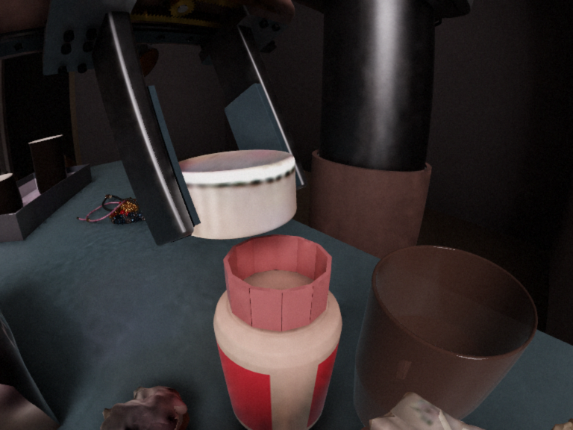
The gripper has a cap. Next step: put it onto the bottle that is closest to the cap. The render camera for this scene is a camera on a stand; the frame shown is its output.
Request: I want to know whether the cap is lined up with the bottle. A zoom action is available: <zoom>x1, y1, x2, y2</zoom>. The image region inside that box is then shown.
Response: <zoom>130, 60, 440, 370</zoom>
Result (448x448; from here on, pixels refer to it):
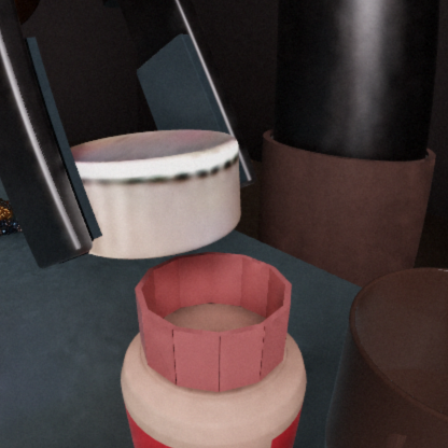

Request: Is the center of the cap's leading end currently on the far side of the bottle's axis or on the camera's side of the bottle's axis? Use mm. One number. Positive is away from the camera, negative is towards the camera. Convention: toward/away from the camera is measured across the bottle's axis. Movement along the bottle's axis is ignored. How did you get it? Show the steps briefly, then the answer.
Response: Leading end at [153, 222], bottle at [213, 287]
Gap along the axis ≈ 11.2 mm
Pushed straight on, it lands at [155, 264]
Its miss has a component of 23.9 px away from the camera
Scale that way ≈ 2.13 px/mm
Offset = 23.9 / 2.13 = 11.2 mm
Final answer: 11.2

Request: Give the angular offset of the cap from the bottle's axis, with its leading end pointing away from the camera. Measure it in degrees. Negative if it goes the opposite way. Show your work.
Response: Leading end at [153, 222]
10 mm back along its center line: [149, 181]
If it were straight, that would be at [151, 181]
The difference has a component of 0.4 px away from the camera
At about 1.3 px/mm, that's 0.4 / 1.3 = 0.3 mm
Its top leans asin(0.3 / 10) = 2° that way, so its leading end points towards the camera
Final answer: -2
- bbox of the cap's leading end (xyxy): [67, 196, 240, 261]
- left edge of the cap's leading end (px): [70, 229]
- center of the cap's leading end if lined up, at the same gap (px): [214, 241]
